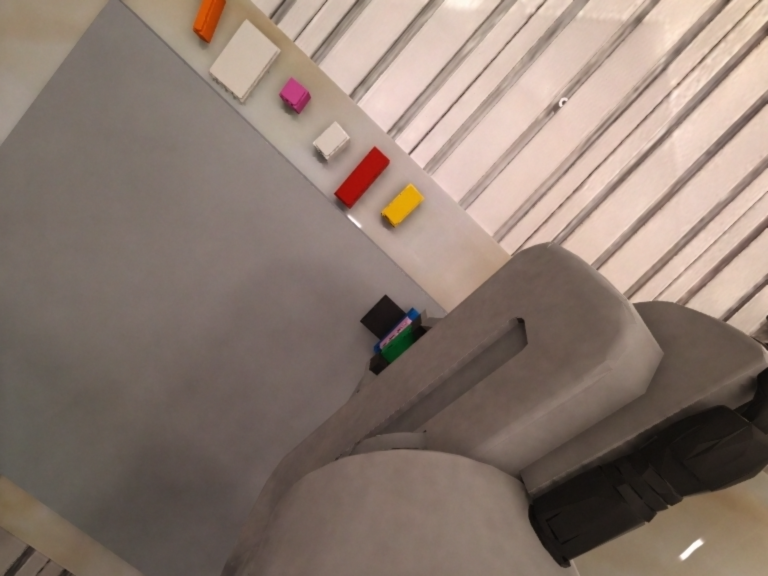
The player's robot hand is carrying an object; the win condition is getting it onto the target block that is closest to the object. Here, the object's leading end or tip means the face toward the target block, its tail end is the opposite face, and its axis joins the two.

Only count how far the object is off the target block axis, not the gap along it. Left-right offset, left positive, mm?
-3 mm
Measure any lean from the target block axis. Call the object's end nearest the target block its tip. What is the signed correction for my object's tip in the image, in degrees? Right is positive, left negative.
-11°
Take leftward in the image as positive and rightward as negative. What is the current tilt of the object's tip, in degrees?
-11°
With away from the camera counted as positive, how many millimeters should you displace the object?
6 mm
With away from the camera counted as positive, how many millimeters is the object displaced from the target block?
-6 mm
